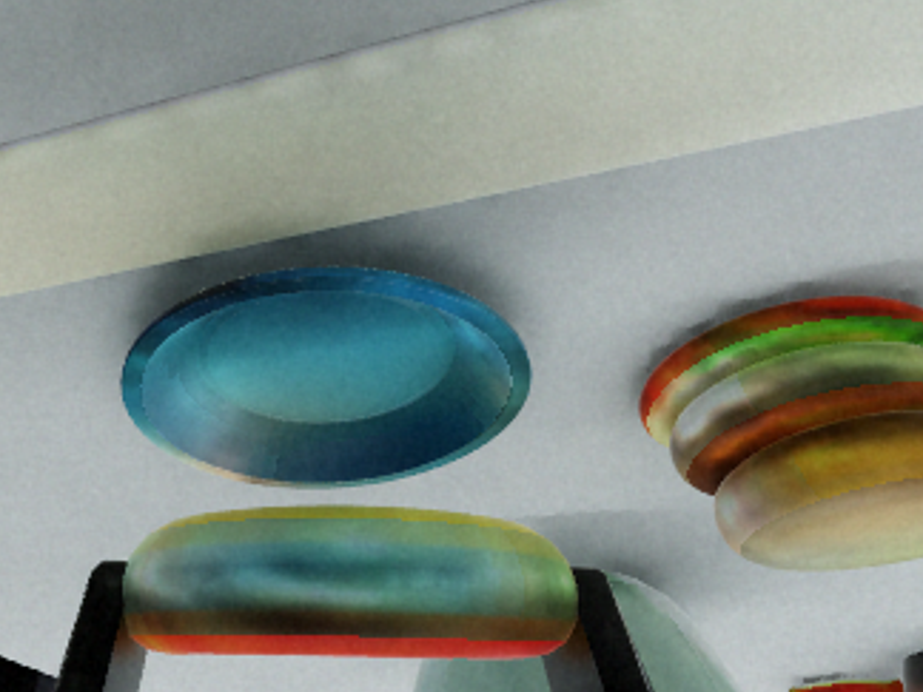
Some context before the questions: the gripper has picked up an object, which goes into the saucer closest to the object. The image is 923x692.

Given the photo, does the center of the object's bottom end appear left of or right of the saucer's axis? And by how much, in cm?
right, 0.4 cm
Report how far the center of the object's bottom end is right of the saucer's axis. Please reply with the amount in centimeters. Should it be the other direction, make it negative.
0.4
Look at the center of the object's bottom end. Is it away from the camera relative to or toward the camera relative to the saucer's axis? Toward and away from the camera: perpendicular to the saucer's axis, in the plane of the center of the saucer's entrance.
toward
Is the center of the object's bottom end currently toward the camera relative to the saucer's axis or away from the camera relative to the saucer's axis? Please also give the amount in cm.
toward, 2.2 cm
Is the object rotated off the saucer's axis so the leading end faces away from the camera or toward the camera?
toward
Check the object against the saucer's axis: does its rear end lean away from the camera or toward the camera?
away
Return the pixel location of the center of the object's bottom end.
[346, 530]
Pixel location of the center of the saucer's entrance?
[324, 403]
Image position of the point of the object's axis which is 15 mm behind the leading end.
[347, 624]
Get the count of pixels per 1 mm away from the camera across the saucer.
2.2
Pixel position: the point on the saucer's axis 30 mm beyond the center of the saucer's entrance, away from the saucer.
[324, 524]
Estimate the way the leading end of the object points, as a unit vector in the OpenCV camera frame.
[0.02, -0.87, 0.48]
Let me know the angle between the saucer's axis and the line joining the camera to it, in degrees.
58.5 degrees
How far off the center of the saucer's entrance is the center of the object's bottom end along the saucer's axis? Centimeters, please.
4.0 cm
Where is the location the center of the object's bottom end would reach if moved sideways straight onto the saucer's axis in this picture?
[324, 572]
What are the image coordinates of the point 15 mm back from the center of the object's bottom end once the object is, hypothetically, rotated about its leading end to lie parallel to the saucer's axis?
[348, 621]
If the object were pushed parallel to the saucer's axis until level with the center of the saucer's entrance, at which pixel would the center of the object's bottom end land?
[342, 349]
